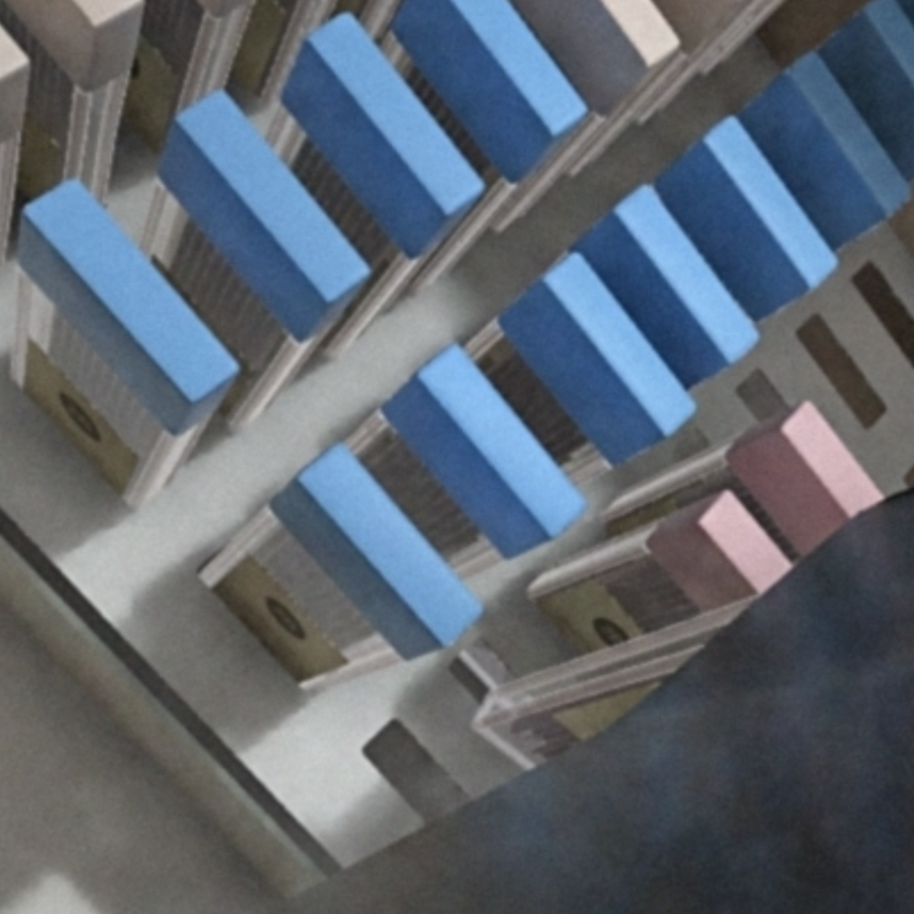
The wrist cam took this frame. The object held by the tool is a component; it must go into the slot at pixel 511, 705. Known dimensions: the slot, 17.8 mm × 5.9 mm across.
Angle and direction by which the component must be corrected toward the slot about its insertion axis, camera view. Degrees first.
12° clockwise
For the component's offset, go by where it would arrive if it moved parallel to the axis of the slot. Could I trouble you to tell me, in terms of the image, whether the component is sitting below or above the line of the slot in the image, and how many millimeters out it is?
Below, 6 mm
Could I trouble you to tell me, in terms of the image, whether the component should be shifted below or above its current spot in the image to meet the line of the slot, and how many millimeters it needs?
Above, 6 mm
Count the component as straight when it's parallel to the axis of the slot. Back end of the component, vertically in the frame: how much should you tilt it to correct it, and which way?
4°, down
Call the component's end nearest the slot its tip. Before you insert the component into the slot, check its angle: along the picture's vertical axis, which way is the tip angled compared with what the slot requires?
Down
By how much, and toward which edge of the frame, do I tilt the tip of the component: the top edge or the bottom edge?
4° toward the top edge
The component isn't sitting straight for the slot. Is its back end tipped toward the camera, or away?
Away
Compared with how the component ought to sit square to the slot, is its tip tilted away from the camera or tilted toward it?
Toward it
